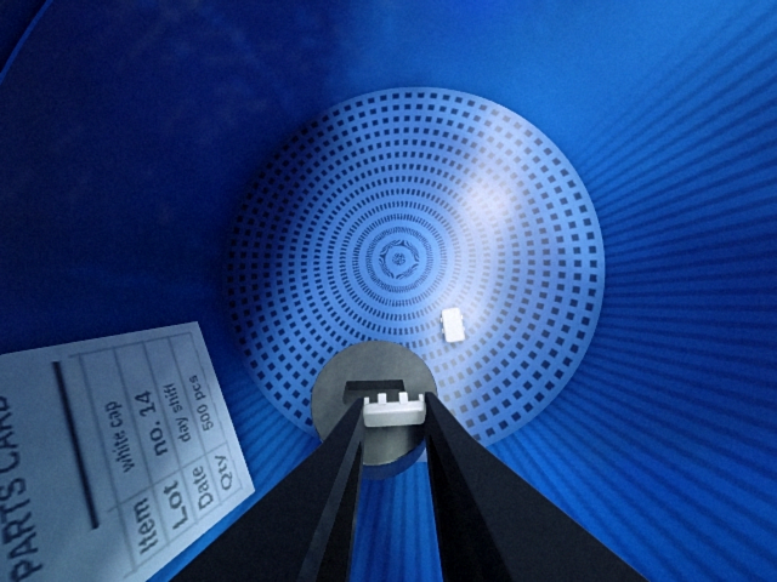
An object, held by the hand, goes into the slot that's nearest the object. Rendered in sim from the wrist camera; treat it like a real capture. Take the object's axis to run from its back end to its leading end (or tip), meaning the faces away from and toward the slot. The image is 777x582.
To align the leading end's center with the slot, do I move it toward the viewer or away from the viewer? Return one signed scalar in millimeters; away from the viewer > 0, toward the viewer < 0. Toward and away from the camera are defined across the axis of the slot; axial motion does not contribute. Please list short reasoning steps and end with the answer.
Leading end at [394, 418], slot at [374, 391]
Gap along the axis ≈ 2.7 mm
Pushed straight in, it lands at [394, 420]
Its miss has a component of 30.5 px toward the viewer
Scale that way ≈ 2.3 px/mm
Offset = 30.5 / 2.3 = 13.3 mm
Answer: 13.3
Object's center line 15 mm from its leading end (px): [394, 401]
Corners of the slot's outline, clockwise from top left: [344, 381], [404, 379], [406, 402], [342, 404]
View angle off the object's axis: 22°
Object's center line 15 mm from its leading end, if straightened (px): [394, 402]
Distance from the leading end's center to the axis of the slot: 15.5 mm
